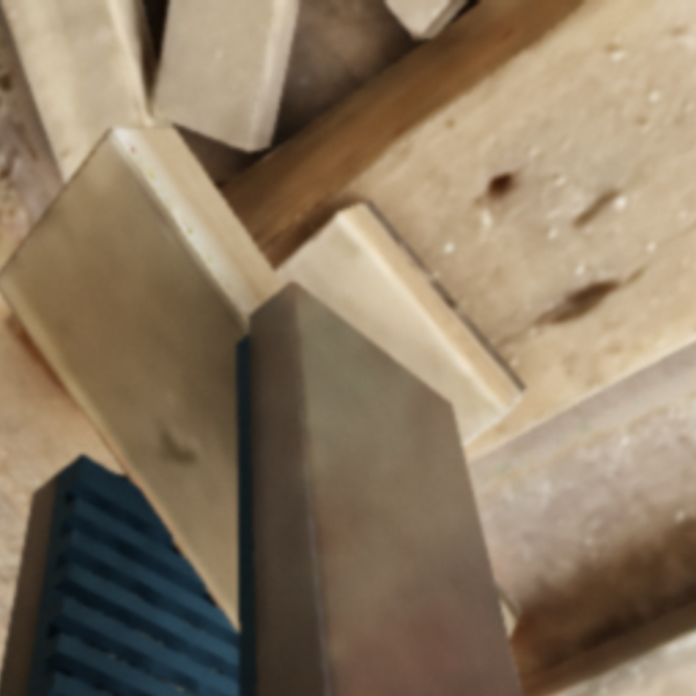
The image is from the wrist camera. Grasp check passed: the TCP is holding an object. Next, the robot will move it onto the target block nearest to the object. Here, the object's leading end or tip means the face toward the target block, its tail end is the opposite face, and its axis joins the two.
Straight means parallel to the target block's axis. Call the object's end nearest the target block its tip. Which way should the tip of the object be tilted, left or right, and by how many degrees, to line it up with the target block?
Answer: Left, 2 degrees
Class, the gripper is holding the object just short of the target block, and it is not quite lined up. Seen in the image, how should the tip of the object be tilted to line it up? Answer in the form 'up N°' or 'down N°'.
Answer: up 5°
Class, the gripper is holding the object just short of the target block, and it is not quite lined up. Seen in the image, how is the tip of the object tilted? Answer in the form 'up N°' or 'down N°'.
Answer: down 5°
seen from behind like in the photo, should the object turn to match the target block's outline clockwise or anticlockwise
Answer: anticlockwise
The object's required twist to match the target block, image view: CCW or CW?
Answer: CCW
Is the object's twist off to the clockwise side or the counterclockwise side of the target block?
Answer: clockwise
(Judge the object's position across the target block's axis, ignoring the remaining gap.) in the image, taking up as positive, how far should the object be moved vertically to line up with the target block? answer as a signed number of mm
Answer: -15.4 mm
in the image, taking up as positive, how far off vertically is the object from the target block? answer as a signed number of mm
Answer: +15.4 mm
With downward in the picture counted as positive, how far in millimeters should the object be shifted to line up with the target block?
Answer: +15.4 mm
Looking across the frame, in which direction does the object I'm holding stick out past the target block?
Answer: To the right.
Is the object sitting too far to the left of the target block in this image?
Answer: No
